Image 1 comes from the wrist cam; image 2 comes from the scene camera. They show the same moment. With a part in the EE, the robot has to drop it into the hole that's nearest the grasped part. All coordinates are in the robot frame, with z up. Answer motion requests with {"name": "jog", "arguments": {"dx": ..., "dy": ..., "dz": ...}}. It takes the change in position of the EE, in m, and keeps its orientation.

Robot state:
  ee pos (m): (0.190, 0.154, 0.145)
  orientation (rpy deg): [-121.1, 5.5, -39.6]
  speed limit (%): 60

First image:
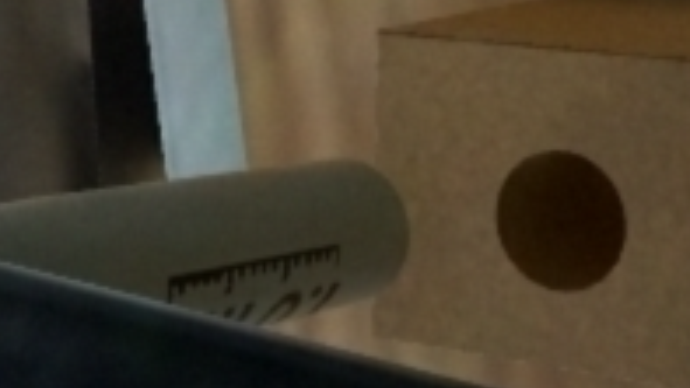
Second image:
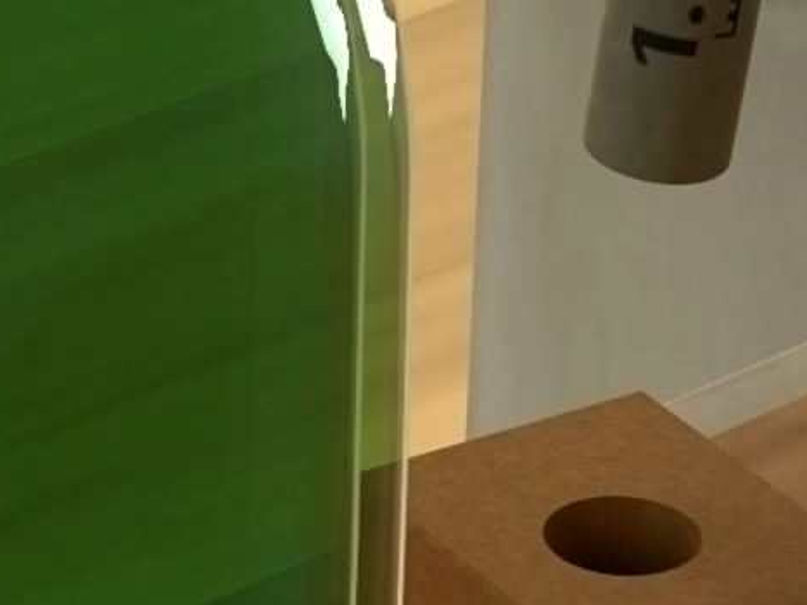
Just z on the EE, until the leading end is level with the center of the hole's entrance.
{"name": "jog", "arguments": {"dx": 0.000, "dy": 0.000, "dz": -0.030}}

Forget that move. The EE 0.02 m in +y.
{"name": "jog", "arguments": {"dx": 0.000, "dy": 0.020, "dz": 0.000}}
